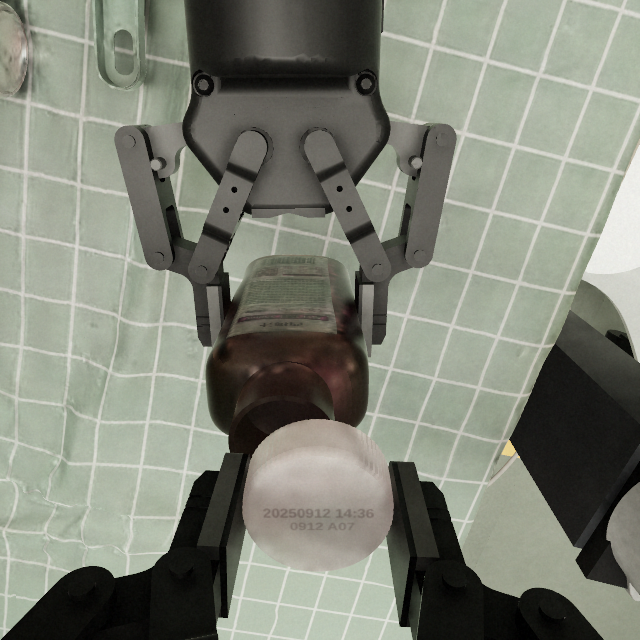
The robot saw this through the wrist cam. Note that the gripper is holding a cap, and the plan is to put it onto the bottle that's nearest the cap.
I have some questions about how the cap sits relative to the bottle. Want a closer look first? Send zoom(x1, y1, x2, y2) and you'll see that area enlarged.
zoom(130, 270, 450, 590)
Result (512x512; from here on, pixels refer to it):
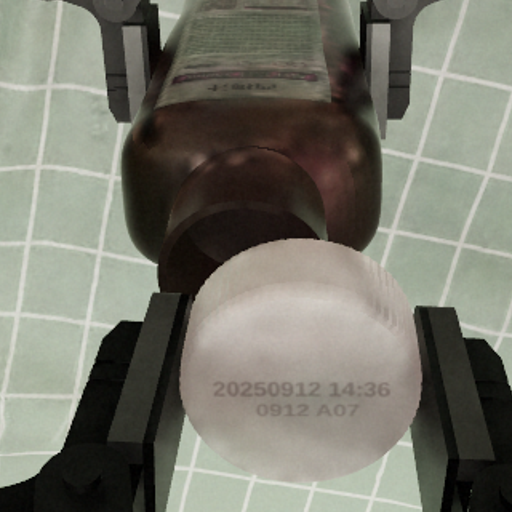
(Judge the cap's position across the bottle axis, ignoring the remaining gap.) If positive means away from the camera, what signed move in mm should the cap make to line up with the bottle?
-1.9 mm
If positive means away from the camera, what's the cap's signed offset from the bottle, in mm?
+1.9 mm
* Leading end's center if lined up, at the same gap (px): (239, 323)
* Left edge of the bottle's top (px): (156, 274)
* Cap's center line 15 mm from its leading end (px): (300, 392)
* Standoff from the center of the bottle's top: 14.7 mm
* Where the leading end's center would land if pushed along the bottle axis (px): (300, 286)
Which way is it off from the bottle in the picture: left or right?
Right
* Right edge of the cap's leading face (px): (414, 339)
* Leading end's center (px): (301, 334)
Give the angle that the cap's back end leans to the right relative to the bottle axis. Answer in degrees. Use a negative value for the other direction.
-1
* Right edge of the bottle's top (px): (331, 279)
